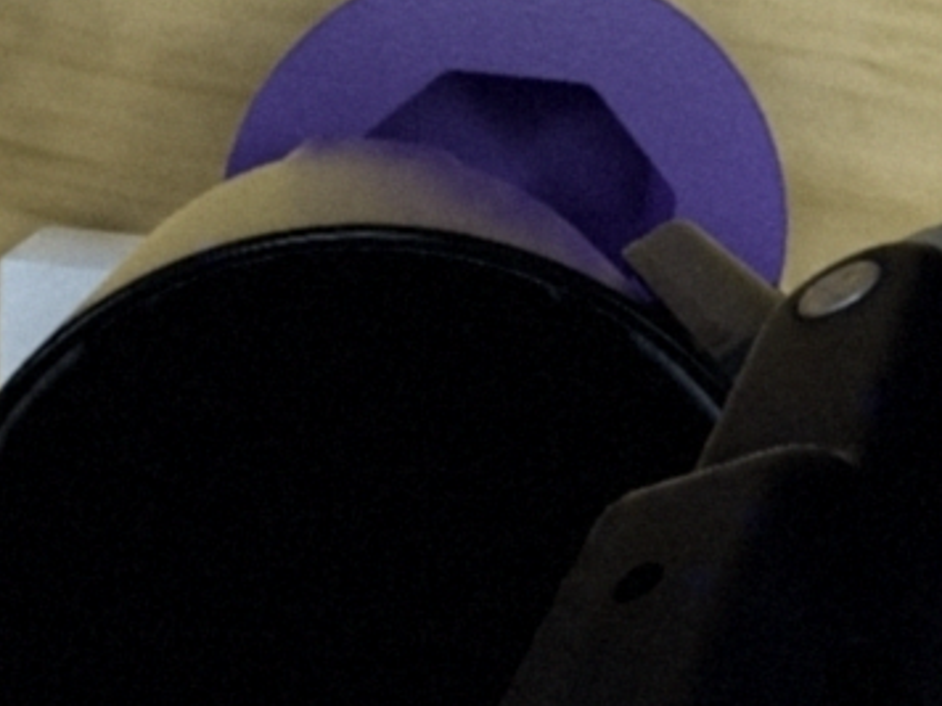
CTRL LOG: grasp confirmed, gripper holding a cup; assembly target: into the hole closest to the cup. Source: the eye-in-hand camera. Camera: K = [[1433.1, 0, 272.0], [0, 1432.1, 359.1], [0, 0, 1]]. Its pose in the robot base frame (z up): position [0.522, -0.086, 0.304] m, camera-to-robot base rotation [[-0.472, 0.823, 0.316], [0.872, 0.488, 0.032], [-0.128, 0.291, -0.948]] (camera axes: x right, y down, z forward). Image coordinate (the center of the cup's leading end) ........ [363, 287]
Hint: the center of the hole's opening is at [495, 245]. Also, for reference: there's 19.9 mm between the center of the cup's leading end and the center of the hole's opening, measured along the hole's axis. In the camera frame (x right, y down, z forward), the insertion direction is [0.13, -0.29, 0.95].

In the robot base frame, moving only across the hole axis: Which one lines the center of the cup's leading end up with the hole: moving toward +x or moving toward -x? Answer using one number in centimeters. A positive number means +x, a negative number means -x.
-1.36
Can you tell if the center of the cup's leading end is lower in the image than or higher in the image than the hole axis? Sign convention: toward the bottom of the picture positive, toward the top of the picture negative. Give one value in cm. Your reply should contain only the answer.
+0.34
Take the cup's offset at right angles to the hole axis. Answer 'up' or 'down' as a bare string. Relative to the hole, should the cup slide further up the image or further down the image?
up
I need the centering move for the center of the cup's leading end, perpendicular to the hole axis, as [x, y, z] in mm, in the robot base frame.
[-13.6, 17.9, 0.0]
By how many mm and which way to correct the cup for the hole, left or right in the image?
22.2 mm right
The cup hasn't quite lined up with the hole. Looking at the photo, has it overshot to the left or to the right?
It has overshot to the left.
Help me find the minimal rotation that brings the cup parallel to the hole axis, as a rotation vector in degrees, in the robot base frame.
[3, 2, 0]
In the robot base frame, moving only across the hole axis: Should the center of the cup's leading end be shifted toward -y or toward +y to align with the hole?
+y
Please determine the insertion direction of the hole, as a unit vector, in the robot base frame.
[0.00, 0.00, -1.00]
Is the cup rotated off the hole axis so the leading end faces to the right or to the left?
left
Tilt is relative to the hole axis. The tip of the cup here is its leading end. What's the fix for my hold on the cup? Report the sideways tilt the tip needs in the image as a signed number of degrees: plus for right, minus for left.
4°
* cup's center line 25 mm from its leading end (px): [362, 327]
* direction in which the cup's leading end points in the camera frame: [0.06, -0.30, 0.95]
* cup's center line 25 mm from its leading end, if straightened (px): [351, 327]
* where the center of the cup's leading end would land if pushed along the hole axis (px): [370, 260]
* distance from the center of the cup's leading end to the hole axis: 2.25 cm
